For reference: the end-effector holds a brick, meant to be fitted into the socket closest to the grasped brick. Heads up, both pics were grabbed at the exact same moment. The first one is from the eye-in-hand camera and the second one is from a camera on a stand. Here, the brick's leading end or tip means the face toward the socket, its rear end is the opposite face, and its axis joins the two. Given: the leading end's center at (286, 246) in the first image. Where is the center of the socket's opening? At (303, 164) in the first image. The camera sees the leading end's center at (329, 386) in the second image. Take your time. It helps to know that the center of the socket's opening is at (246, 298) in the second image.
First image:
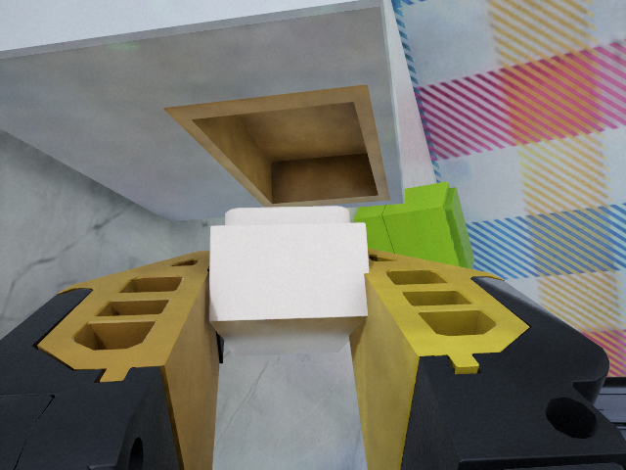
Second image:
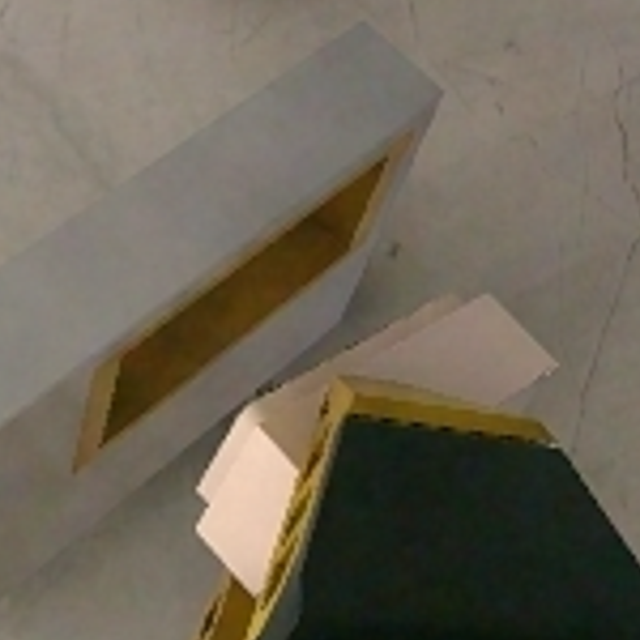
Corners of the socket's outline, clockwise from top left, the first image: (191, 119), (353, 101), (378, 195), (271, 203)
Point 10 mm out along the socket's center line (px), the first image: (304, 201)
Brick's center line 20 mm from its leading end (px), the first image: (288, 324)
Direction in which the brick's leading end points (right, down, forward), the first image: [-0.04, -0.95, 0.31]
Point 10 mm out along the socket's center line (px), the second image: (285, 335)
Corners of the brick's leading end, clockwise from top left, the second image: (243, 406), (457, 286), (400, 371), (191, 495)
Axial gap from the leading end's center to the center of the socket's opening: 0.021 m
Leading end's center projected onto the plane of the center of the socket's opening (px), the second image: (248, 308)
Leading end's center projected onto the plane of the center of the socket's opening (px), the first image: (284, 168)
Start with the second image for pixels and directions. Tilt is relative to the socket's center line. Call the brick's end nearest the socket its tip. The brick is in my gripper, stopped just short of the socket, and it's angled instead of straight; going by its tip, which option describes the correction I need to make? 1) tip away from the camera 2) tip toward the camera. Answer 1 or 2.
2
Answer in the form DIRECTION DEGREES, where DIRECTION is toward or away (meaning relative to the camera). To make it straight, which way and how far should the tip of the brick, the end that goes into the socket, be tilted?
toward 4
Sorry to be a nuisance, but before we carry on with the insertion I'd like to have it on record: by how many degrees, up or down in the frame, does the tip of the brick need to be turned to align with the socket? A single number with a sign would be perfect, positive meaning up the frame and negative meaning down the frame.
-3°
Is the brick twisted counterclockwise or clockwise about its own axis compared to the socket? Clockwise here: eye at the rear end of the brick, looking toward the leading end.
Clockwise
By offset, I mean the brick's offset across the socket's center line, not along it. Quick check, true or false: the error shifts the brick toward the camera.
False
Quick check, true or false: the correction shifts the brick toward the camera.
True
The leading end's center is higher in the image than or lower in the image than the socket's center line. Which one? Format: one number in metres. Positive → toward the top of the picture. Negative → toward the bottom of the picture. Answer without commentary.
-0.001
